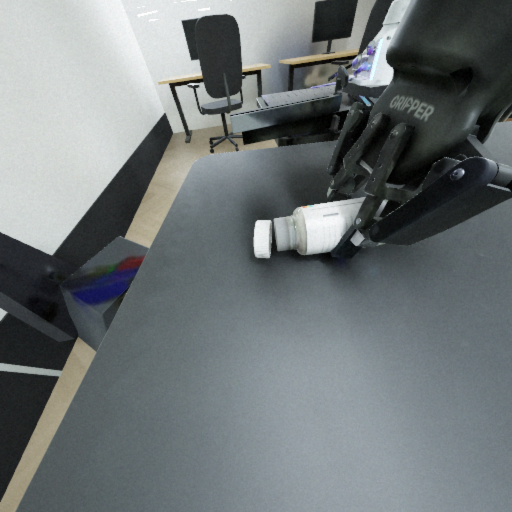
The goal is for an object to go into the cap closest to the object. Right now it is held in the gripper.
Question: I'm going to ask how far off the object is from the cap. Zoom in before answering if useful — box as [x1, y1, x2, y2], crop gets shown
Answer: [230, 170, 360, 300]
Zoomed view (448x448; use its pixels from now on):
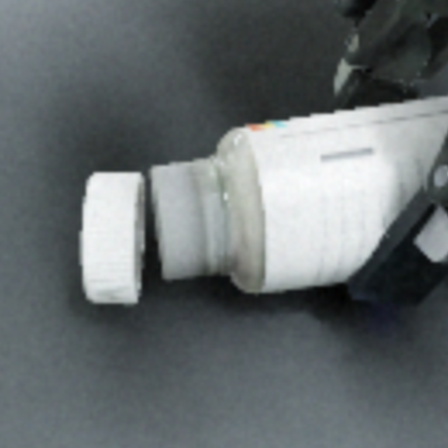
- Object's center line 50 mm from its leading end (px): (323, 201)
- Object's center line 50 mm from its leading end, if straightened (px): (327, 228)
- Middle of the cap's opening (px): (138, 239)
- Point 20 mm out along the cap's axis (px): (205, 240)
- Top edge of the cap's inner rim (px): (140, 180)
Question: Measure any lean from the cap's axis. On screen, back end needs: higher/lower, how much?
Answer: Lower, 9°
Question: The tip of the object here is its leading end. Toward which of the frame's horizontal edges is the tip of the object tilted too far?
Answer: Toward the bottom edge
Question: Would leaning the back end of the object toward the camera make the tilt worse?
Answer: No
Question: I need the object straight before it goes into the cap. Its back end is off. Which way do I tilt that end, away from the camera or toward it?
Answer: Toward the camera.
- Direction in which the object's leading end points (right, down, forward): [-0.99, 0.13, 0.08]
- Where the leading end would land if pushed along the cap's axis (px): (140, 224)
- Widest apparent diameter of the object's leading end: 113 px
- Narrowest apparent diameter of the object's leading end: 6 px
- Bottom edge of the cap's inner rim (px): (136, 296)
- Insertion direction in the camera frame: [-0.99, -0.04, 0.16]
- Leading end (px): (158, 224)
